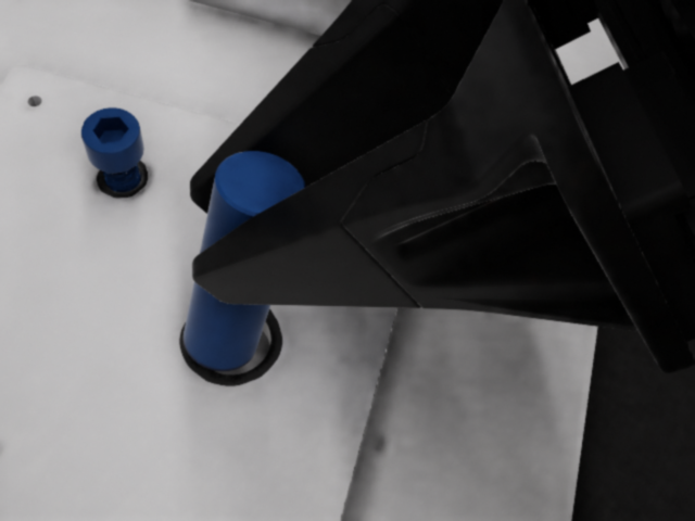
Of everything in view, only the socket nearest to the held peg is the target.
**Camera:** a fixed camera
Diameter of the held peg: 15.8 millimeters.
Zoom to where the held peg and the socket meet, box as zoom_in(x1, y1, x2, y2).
zoom_in(50, 160, 360, 470)
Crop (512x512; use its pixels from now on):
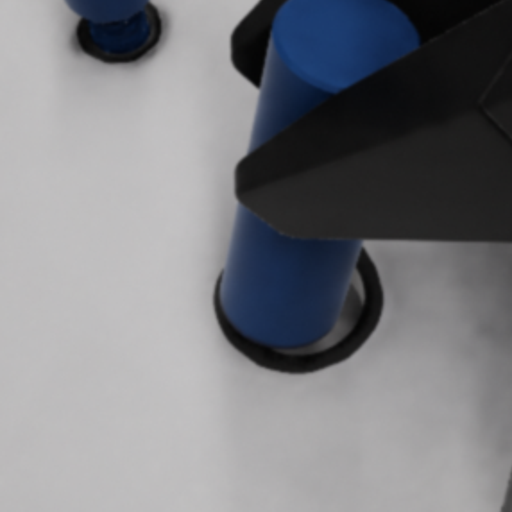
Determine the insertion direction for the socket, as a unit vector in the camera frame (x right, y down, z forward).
[-0.09, 0.48, 0.87]
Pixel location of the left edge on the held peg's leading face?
(219, 298)
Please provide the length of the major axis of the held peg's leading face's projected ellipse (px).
123 px
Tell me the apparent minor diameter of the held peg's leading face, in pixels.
101 px
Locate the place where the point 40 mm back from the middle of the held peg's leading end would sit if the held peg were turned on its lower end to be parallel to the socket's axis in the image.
(264, 149)
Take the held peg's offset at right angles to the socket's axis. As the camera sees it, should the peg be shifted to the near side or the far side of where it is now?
the far side
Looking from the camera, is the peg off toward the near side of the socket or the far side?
Near side
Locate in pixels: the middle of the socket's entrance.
(300, 294)
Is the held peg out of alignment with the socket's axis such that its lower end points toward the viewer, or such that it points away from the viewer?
toward
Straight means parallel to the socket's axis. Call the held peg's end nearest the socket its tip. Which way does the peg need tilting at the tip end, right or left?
Right
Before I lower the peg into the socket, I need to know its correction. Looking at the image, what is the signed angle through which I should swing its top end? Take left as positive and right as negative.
11°
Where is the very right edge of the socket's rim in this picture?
(364, 288)
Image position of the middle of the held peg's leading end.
(280, 299)
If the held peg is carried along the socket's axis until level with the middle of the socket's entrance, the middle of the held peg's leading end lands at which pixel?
(281, 307)
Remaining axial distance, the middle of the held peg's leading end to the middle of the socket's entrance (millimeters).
3 mm
